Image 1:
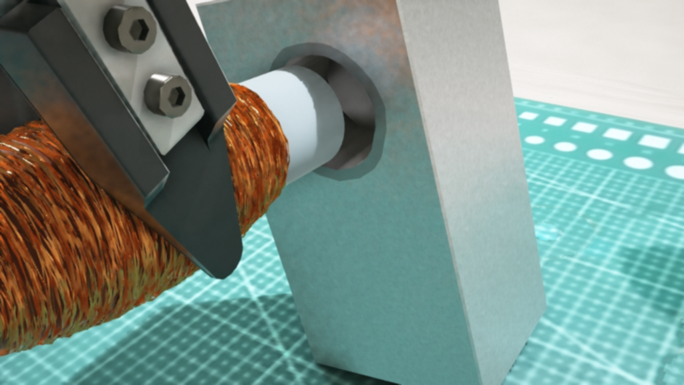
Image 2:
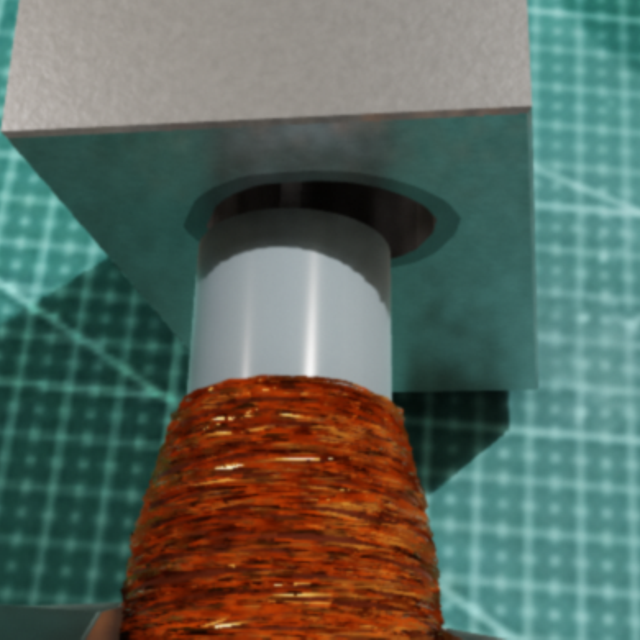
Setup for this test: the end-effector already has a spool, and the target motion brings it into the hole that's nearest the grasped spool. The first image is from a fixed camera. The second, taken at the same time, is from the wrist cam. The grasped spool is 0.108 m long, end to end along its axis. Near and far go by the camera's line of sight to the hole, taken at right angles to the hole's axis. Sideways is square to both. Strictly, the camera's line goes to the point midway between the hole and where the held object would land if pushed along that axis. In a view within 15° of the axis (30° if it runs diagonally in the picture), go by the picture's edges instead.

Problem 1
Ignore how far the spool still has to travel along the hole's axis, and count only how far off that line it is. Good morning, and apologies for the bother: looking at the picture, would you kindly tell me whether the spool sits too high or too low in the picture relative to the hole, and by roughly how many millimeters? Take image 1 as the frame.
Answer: Too high, by 2.2 mm

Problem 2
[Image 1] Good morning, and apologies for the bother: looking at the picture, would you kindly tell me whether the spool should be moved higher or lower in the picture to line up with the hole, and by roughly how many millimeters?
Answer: Lower, by 2.2 mm

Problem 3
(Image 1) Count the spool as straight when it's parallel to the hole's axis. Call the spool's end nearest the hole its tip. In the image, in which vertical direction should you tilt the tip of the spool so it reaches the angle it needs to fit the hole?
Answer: Up

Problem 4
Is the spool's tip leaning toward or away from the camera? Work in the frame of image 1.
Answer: It's leaning away from the camera.

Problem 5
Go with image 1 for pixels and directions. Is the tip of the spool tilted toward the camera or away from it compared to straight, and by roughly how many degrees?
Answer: Away from the camera, 3°

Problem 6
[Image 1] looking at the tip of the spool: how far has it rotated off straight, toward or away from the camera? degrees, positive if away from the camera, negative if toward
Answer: +3°

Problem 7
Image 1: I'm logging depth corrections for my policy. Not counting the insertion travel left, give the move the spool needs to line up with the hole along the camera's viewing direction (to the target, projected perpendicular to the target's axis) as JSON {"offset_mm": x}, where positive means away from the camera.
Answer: {"offset_mm": -2.6}

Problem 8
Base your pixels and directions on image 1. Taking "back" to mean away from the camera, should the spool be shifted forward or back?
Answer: forward
